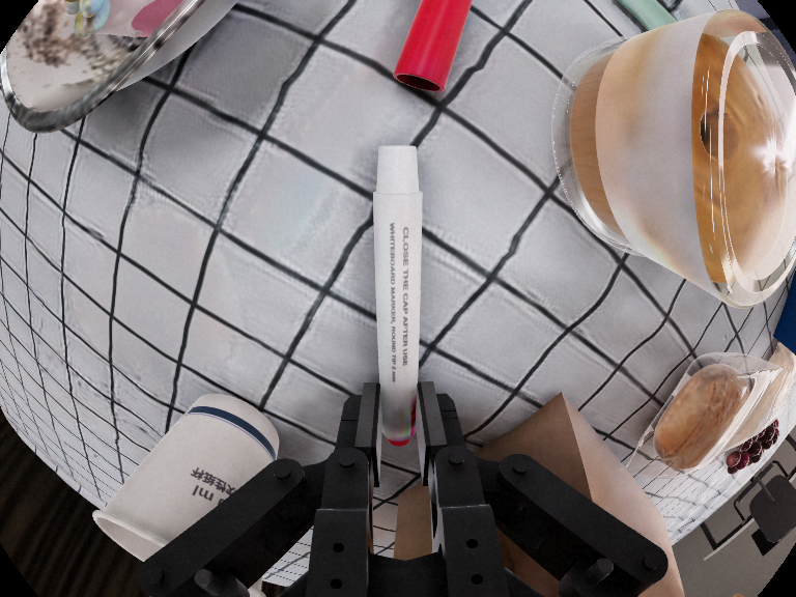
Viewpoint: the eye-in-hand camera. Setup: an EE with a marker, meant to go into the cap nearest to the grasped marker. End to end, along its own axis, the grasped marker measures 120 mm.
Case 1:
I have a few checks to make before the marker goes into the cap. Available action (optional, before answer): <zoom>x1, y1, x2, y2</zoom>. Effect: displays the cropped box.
<zoom>290, 20, 560, 290</zoom>
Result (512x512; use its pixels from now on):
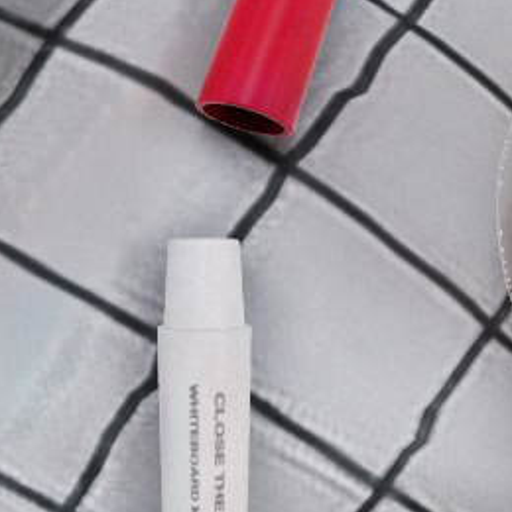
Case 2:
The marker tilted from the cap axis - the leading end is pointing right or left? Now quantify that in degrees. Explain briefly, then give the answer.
Leading end at (203, 239)
30 mm back along its center line: (204, 420)
If it were straight, that would be at (151, 413)
The difference has a component of 52.6 px right
At about 6.01 px/mm, that's 52.6 / 6.01 = 8.8 mm
Its back end leans asin(8.8 / 30) = 17° that way, so its leading end points left
Final answer: left, 17°
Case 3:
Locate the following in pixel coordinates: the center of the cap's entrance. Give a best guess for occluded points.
(243, 119)
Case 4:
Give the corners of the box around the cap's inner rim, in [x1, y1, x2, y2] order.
[202, 103, 285, 134]
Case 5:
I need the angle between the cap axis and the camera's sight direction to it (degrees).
76°
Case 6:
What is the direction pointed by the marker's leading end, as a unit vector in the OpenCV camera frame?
[0.00, -0.91, -0.41]
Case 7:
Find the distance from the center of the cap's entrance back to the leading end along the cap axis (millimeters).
21.1 mm
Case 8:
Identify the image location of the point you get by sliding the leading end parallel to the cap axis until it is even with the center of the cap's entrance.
(242, 118)
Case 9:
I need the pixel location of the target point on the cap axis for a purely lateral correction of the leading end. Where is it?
(204, 239)
